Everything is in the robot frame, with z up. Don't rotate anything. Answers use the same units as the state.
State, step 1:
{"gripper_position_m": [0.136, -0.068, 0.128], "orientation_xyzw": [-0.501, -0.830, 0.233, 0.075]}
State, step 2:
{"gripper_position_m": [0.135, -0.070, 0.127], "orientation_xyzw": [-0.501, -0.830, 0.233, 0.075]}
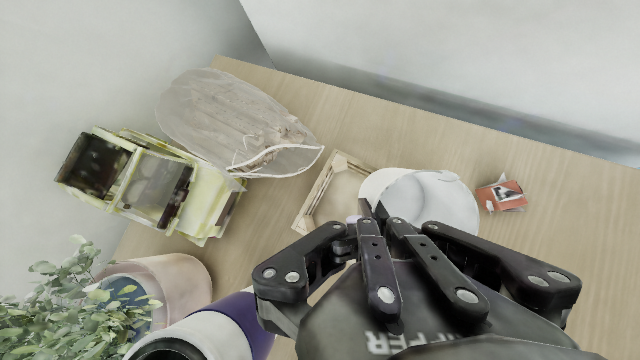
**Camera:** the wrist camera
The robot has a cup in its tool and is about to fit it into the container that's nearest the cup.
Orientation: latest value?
[-0.501, -0.830, 0.233, 0.075]
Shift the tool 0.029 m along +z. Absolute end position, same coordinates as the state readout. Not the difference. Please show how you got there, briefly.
Now at [0.135, -0.070, 0.127]
Move by [0.000, 0.000, 0.029]
x: 0.135 + 0.000 = 0.135
y: -0.070 + 0.000 = -0.070
z: 0.127 + 0.029 = 0.156
Answer: [0.135, -0.070, 0.156]
